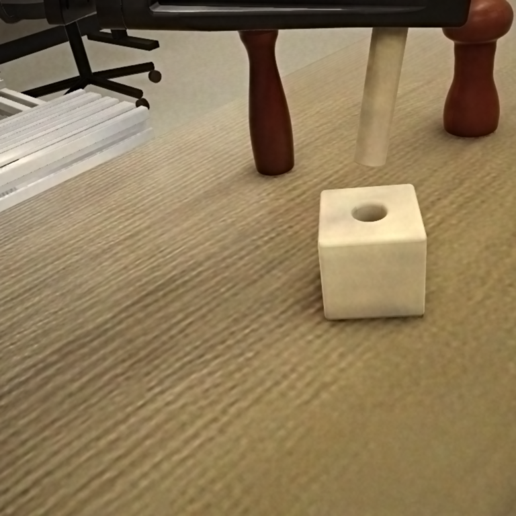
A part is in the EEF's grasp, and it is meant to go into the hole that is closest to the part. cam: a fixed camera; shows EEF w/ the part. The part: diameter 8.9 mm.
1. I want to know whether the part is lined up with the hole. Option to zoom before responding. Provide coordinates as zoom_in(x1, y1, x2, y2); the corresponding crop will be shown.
zoom_in(250, 20, 510, 280)
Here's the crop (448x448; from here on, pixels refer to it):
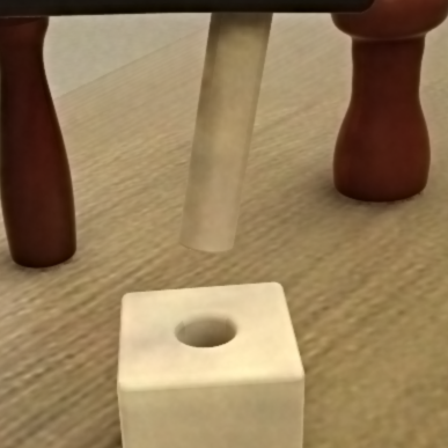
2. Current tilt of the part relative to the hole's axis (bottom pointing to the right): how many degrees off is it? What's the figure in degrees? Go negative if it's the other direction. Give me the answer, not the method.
-10
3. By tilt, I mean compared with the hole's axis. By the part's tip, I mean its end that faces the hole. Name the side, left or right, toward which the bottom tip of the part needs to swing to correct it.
right
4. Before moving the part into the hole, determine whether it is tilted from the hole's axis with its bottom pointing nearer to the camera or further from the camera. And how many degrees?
10 deg nearer
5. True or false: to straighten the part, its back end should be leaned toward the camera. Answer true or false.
true
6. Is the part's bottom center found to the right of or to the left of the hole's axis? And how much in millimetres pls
0.4 mm right
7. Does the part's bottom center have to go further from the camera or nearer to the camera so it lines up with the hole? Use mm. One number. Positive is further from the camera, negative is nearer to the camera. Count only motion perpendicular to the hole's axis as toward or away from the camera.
-4.1
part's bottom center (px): (205, 245)
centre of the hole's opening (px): (205, 328)
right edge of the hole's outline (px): (237, 327)
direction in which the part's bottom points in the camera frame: [-0.07, 0.89, 0.46]
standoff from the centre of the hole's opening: 13.5 mm
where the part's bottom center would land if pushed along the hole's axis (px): (207, 316)
